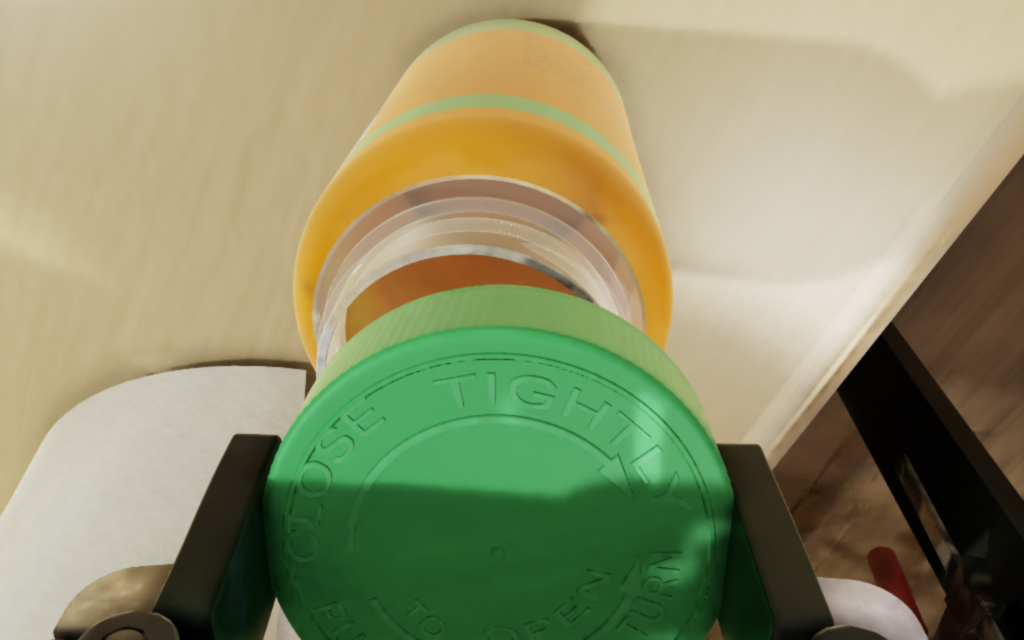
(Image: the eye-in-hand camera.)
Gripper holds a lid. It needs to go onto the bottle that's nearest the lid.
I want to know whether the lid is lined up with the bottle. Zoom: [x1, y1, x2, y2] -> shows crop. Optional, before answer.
[110, 20, 730, 640]
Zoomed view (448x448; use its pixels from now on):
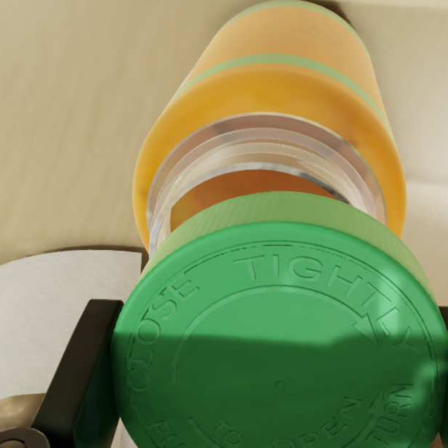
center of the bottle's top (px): [261, 266]
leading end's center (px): [283, 337]
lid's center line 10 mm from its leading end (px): [281, 362]
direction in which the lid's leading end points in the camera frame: [0.03, -0.34, 0.94]
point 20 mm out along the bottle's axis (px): [254, 310]
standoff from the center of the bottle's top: 30.0 mm
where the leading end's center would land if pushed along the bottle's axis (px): [289, 267]

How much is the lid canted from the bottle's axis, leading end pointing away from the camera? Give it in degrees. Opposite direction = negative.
8

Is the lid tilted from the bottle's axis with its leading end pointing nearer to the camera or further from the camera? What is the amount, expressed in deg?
further, 8 degrees

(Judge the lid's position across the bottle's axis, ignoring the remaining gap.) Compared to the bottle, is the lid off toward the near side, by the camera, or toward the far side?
Toward the near side, 0.9 mm.
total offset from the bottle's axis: 7.6 mm
